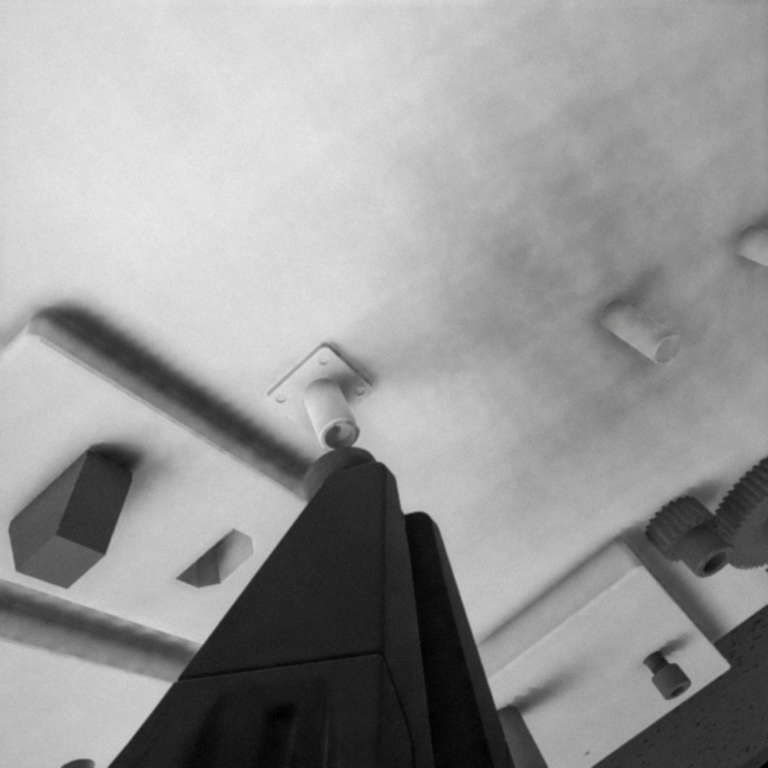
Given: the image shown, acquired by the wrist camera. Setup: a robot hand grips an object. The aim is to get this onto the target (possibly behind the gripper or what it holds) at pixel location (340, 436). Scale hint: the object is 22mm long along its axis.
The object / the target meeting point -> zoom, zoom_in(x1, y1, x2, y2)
zoom_in(240, 370, 400, 530)
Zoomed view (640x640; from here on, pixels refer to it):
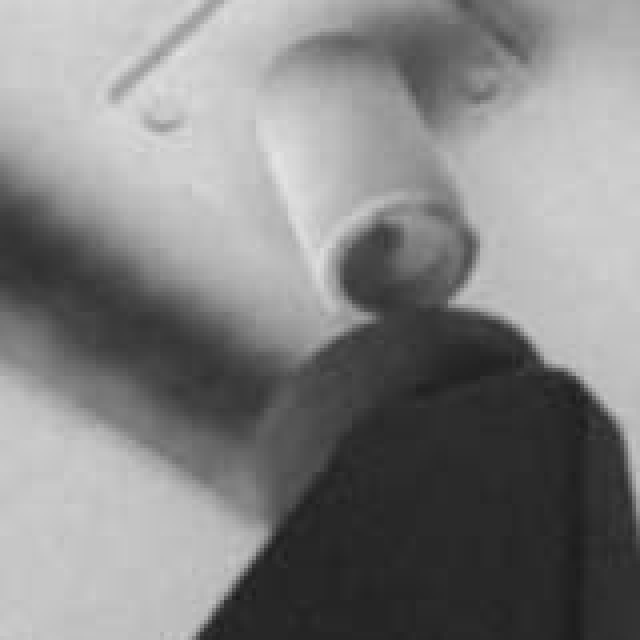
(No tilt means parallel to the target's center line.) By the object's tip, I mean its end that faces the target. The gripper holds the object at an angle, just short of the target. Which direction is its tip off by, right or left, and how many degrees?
Left, 3 degrees
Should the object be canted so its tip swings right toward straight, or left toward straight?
Right
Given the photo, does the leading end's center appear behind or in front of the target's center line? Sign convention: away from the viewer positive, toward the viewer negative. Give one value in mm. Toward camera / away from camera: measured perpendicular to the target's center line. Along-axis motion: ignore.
2.1
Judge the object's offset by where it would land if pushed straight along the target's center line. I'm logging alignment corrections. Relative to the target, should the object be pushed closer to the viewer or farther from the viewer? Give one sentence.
It should be pushed closer to the viewer.
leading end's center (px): (400, 428)
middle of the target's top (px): (400, 265)
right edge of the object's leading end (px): (541, 359)
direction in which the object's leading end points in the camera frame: [-0.38, -0.50, 0.78]
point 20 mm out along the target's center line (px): (526, 551)
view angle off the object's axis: 45 degrees
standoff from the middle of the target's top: 8.2 mm
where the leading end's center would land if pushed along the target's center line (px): (356, 318)
